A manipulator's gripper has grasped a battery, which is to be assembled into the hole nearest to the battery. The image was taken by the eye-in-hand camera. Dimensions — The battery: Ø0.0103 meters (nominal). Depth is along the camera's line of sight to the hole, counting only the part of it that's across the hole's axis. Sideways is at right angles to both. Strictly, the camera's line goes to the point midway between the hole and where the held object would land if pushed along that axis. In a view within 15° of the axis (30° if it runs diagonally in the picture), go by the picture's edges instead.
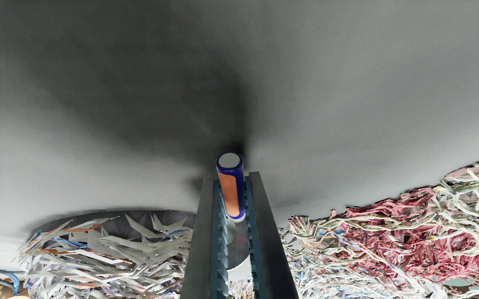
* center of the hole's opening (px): [224, 231]
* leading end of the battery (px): [236, 214]
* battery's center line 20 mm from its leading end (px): [234, 195]
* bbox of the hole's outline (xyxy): [211, 218, 236, 245]
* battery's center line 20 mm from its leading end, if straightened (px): [230, 197]
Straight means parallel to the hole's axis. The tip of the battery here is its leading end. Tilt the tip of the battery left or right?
Right
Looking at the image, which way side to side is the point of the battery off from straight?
Left
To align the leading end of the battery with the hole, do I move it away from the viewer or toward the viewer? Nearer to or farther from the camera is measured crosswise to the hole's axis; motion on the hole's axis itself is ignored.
toward
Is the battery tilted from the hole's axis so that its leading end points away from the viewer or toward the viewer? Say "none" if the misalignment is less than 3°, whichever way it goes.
none
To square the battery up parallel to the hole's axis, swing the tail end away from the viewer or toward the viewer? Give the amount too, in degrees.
1° toward
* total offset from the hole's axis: 1.06 cm
